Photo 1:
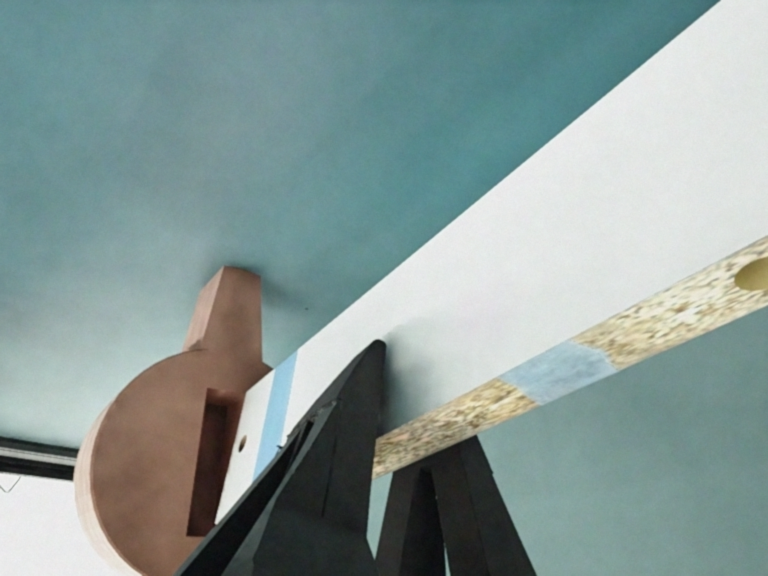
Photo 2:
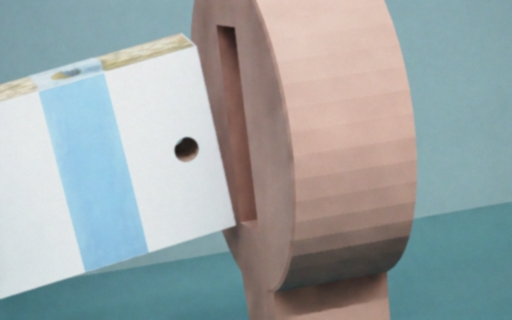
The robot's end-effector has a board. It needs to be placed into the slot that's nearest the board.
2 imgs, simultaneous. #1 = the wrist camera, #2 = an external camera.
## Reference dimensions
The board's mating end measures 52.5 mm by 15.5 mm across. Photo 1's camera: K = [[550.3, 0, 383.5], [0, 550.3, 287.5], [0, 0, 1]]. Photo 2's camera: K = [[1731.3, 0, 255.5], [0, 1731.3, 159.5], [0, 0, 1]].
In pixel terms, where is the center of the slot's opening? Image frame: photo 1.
(219, 459)
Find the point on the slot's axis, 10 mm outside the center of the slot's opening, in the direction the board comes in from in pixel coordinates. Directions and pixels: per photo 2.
(201, 133)
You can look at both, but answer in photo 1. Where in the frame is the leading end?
(250, 458)
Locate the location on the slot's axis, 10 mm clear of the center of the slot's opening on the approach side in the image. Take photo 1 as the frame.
(229, 455)
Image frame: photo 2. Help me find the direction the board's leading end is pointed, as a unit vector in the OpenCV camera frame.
[0.93, -0.28, 0.22]
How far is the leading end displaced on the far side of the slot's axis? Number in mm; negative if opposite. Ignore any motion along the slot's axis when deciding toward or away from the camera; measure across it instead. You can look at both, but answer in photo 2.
10
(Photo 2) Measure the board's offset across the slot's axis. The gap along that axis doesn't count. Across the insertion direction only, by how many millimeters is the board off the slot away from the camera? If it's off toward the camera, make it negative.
+10 mm
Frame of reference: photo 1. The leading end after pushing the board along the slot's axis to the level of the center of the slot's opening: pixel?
(244, 460)
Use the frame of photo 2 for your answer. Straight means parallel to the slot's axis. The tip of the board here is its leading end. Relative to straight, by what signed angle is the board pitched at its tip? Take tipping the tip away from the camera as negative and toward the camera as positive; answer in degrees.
+3°
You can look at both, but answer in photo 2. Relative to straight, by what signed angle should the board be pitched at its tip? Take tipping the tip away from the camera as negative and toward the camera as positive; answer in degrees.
-3°
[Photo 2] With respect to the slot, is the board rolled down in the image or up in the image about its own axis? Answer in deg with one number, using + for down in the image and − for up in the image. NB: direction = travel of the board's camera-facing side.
10
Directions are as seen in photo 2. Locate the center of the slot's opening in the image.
(237, 127)
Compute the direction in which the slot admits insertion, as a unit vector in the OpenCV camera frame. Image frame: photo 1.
[-0.58, 0.37, 0.73]
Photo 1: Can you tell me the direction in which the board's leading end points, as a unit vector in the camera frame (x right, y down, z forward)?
[-0.60, 0.48, 0.64]
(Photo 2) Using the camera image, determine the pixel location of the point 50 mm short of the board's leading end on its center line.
(32, 182)
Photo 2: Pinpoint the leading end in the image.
(209, 129)
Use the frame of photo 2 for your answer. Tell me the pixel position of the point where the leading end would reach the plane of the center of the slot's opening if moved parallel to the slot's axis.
(227, 126)
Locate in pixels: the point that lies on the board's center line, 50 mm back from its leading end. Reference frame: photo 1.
(316, 415)
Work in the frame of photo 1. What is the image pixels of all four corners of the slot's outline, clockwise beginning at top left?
(207, 387), (248, 394), (233, 537), (185, 536)
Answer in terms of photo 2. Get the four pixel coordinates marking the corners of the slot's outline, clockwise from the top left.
(216, 24), (234, 27), (259, 232), (240, 222)
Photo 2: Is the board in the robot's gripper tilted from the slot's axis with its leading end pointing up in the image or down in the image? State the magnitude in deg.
Up, 8 degrees
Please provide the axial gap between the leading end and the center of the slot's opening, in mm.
5 mm
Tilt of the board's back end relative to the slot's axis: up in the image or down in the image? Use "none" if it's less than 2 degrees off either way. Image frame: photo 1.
Up
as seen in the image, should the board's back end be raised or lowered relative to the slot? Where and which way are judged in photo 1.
it should be lowered.
